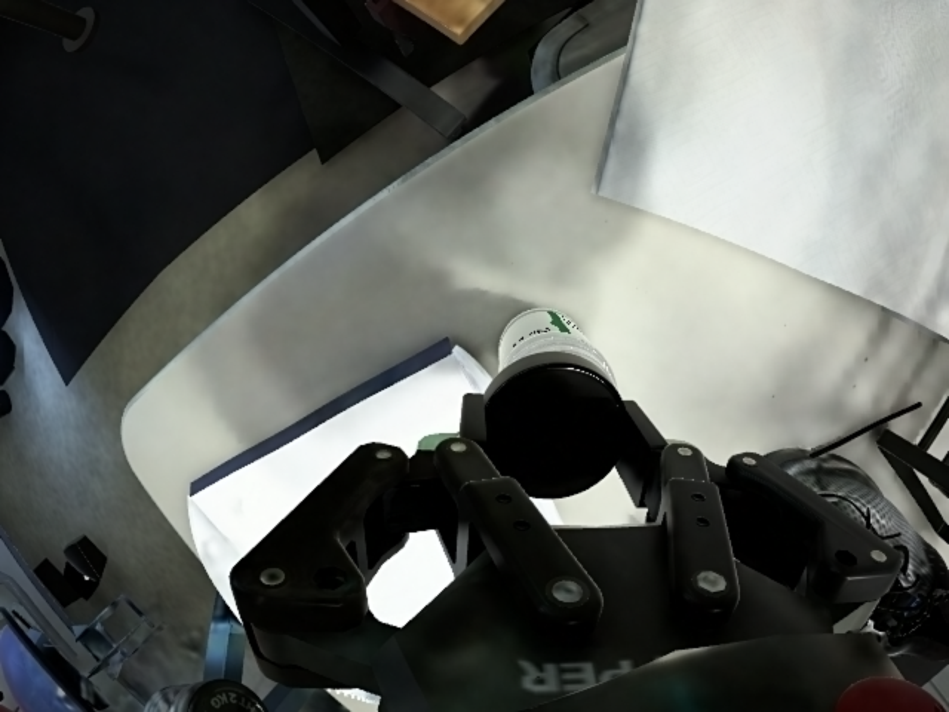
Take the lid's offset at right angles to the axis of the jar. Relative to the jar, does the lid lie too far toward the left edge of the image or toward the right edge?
It lies too far toward the left edge.

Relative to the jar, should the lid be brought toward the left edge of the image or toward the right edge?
It should be brought toward the right edge.

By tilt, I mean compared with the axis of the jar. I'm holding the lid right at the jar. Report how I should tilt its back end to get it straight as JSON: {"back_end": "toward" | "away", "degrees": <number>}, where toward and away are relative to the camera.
{"back_end": "toward", "degrees": 5}

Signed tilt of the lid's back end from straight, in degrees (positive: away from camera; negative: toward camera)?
+5°

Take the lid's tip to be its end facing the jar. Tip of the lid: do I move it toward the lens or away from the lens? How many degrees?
Away from the lens, 5°
